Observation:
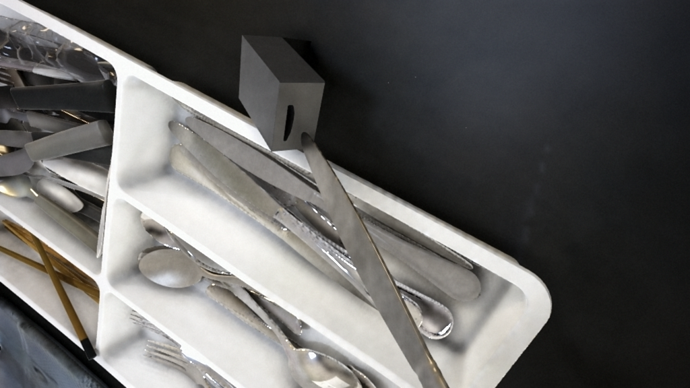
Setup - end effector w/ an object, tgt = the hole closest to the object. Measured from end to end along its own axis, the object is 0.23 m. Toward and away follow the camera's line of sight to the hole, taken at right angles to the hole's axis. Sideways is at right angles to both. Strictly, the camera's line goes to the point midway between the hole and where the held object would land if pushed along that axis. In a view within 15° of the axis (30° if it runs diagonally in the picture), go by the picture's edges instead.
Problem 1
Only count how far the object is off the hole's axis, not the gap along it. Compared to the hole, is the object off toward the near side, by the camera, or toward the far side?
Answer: Toward the far side, 7.8 mm.

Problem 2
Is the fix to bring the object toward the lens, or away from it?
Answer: Toward the lens, 7.8 mm.

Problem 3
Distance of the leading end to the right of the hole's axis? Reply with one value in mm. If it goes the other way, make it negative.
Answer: 1.5

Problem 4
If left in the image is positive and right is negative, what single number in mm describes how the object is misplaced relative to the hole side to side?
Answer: -1.5 mm

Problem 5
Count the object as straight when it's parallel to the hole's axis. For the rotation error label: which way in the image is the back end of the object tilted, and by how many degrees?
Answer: Left, 5°

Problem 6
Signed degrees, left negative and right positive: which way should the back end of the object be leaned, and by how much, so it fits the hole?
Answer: +5°
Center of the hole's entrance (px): (289, 123)
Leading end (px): (301, 135)
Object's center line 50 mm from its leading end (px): (341, 208)
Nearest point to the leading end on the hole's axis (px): (291, 126)
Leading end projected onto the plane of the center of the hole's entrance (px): (299, 132)
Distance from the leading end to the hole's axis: 7.9 mm
